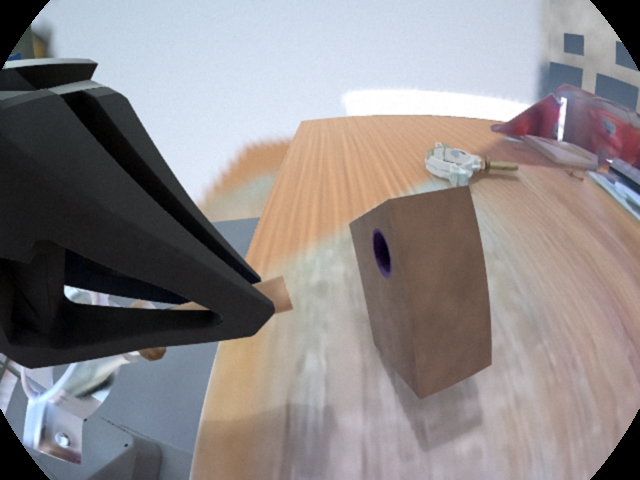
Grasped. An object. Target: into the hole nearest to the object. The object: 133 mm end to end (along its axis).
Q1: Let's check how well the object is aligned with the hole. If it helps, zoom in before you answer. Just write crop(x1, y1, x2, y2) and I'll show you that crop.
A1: crop(240, 190, 430, 380)
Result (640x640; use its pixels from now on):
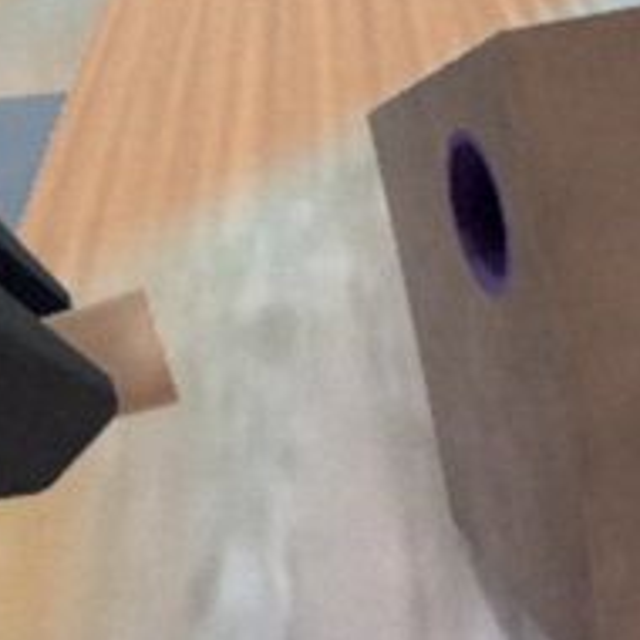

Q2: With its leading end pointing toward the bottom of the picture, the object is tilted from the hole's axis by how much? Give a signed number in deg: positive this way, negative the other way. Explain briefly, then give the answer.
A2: Leading end at (162, 344)
10 mm back along its center line: (61, 374)
If it were straight, that would be at (60, 365)
The difference has a component of 9.4 px toward the bottom of the picture
At about 10.59 px/mm, that's 9.4 / 10.59 = 0.9 mm
Its back end leans asin(0.9 / 10) = 5° that way, so its leading end points toward the top of the picture
Final answer: -5

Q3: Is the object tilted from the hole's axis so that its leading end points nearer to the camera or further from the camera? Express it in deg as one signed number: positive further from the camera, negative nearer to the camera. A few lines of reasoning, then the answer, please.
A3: If it were straight, the object would be seen about 95° from end-on
It's seen about 91° from end-on
Its back end leans 95 - 91 = 4° nearer to the camera, so its leading end points further from the camera
Final answer: 4

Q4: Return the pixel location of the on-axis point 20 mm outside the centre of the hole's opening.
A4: (273, 262)

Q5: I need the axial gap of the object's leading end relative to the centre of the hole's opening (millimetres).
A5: 31.8 mm

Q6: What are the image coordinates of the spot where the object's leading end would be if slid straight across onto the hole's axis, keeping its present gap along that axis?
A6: (148, 290)

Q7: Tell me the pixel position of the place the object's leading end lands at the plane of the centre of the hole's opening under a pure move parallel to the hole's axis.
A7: (484, 266)
